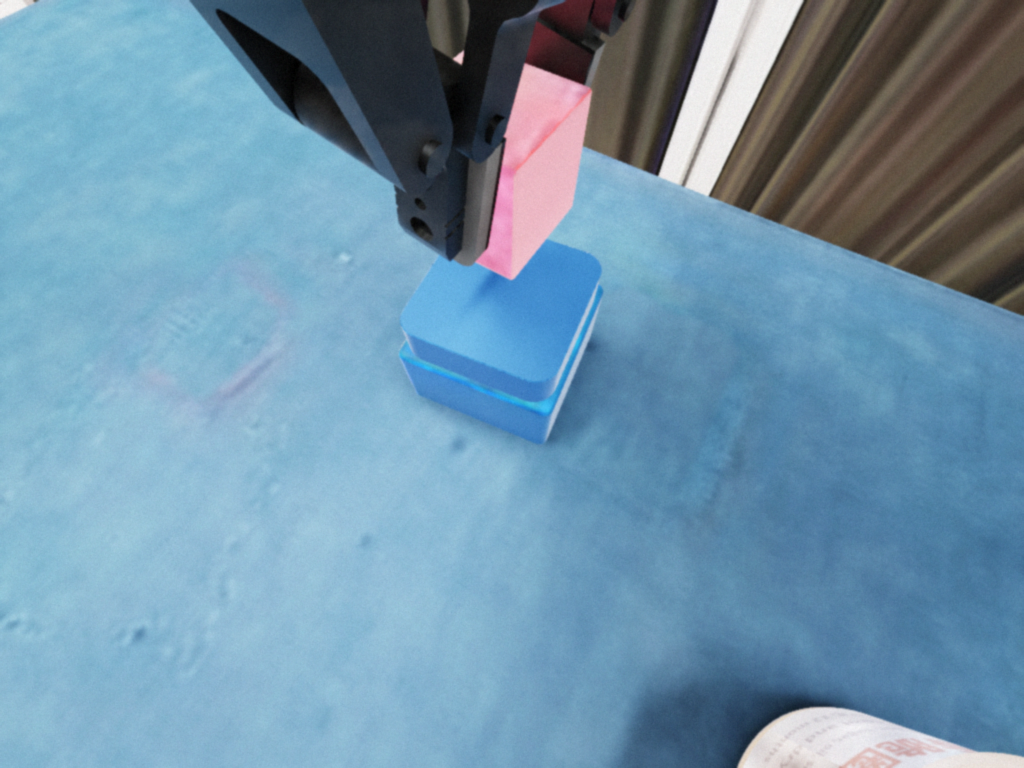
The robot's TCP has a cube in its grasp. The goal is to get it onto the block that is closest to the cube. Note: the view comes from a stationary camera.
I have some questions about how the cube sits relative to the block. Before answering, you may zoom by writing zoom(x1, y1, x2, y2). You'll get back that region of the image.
zoom(340, 130, 730, 520)
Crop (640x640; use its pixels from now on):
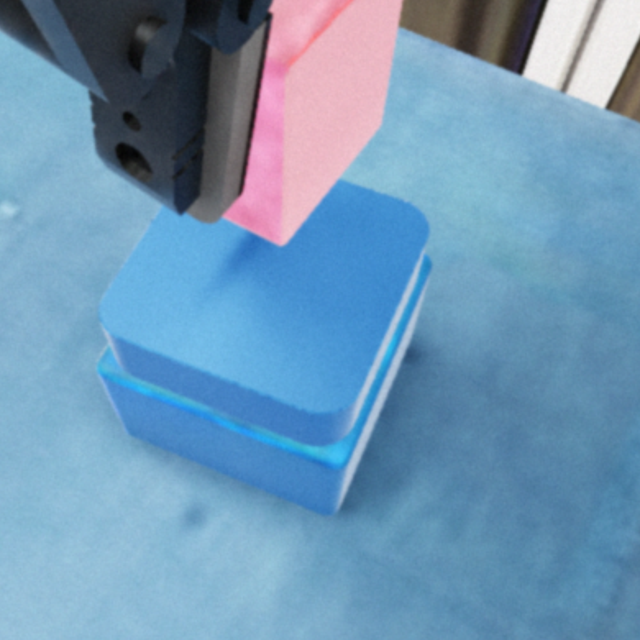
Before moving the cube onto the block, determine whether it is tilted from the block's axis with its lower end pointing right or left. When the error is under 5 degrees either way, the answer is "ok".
ok
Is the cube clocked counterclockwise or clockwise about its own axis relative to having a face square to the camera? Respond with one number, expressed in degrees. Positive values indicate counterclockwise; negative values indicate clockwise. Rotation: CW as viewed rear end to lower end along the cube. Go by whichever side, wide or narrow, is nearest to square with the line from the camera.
-34
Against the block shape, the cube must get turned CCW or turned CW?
CCW
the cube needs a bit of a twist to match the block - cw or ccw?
ccw
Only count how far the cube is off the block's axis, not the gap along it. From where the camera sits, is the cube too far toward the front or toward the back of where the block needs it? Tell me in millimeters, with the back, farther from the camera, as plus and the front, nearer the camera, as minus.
+2.7 mm
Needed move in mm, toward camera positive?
2.7 mm
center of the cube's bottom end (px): (253, 145)
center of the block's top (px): (268, 265)
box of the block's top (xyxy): [81, 133, 441, 427]
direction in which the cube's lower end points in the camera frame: [-0.02, 0.45, 0.89]
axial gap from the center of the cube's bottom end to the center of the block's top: 32.2 mm
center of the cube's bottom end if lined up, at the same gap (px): (265, 156)
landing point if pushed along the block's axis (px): (258, 255)
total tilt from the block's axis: 2 degrees
